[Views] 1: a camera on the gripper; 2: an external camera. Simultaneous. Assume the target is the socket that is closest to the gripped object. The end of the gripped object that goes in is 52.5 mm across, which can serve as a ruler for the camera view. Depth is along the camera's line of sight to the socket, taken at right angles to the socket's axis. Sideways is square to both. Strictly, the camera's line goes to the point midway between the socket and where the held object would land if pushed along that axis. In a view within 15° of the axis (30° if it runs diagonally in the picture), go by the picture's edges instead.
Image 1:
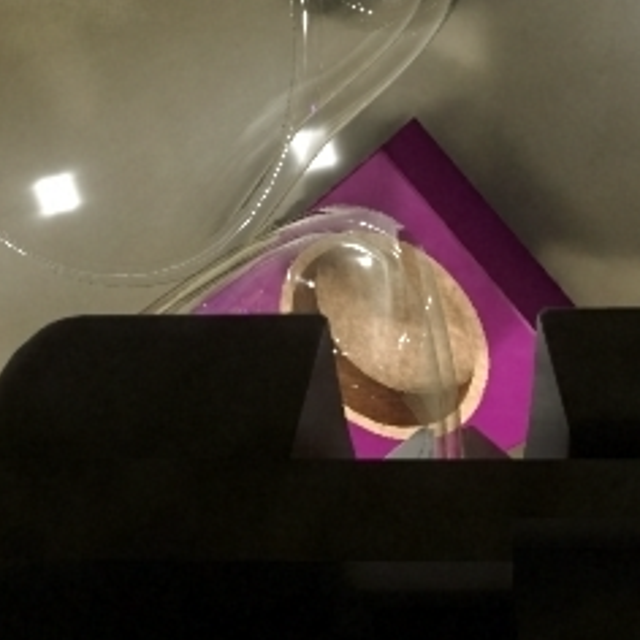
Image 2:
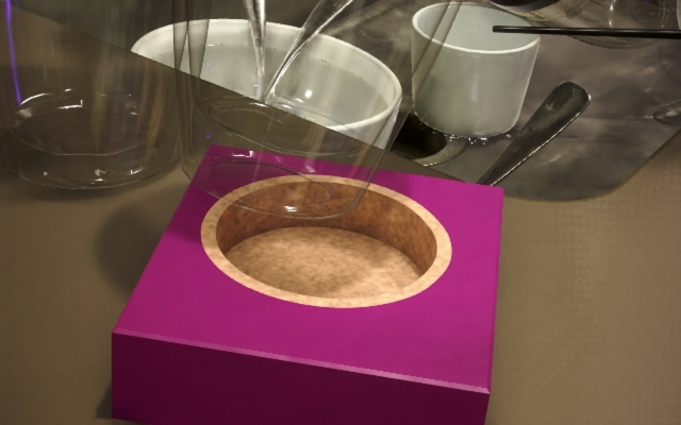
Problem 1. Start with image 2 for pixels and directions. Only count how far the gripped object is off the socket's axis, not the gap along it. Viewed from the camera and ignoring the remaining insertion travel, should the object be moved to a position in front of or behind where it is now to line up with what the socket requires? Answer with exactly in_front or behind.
in_front

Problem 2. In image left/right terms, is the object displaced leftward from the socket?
Yes

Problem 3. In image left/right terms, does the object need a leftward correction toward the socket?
No

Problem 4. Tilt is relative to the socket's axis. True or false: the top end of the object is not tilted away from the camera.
False

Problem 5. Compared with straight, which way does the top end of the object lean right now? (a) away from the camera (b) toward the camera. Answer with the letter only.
a

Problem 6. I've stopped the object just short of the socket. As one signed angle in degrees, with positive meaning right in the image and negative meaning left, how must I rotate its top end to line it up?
-8°
